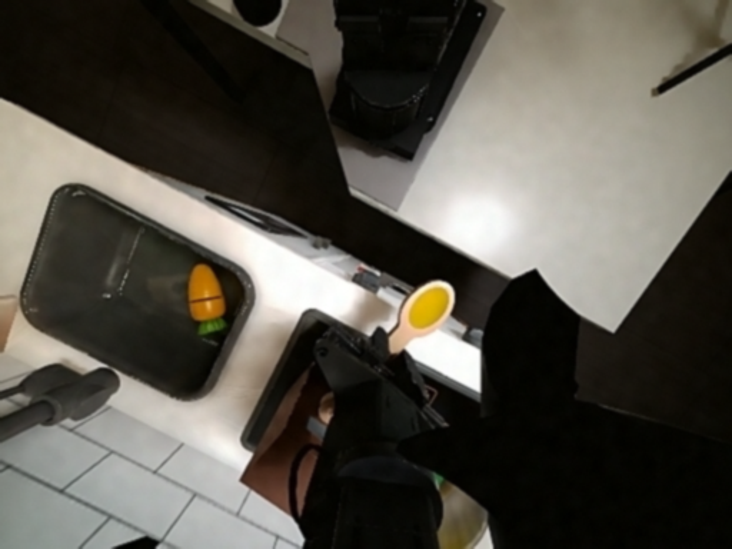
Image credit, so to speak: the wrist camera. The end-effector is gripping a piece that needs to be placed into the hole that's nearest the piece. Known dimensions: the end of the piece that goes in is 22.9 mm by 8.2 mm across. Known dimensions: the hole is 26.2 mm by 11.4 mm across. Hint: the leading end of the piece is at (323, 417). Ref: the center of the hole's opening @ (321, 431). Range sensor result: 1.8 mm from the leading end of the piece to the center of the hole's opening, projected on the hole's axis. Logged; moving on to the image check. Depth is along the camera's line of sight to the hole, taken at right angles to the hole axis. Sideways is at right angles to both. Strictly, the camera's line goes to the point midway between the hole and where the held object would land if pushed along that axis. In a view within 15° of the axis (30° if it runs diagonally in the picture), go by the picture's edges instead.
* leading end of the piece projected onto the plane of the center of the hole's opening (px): (322, 419)
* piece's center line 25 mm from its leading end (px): (344, 396)
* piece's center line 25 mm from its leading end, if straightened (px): (342, 397)
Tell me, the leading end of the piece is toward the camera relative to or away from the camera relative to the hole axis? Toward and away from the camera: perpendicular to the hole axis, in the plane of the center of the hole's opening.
away
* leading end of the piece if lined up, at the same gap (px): (323, 430)
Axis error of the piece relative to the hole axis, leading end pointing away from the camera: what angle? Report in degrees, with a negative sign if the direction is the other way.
-5.3
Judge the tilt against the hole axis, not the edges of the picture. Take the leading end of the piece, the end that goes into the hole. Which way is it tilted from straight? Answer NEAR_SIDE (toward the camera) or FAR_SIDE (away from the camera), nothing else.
NEAR_SIDE
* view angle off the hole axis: 50.4°
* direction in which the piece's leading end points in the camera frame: [-0.67, 0.74, 0.02]
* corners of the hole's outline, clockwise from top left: (310, 416), (335, 434), (333, 448), (306, 428)
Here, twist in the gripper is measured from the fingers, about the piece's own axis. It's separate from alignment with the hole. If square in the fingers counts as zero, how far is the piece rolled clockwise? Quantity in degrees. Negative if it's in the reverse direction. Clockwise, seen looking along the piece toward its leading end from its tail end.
-4.6
